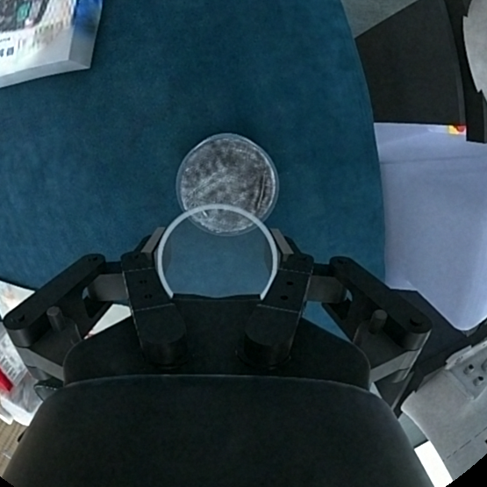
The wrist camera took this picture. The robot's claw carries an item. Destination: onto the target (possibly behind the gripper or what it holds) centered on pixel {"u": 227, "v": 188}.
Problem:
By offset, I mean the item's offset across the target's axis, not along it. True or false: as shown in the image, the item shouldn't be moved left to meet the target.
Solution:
True

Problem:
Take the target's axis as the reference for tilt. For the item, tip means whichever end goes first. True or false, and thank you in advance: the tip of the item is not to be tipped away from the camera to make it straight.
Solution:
True

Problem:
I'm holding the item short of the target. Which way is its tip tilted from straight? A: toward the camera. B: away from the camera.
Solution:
B

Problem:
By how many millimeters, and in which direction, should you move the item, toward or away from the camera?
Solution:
33 mm toward the camera

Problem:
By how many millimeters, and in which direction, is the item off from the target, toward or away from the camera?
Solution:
33 mm away from the camera
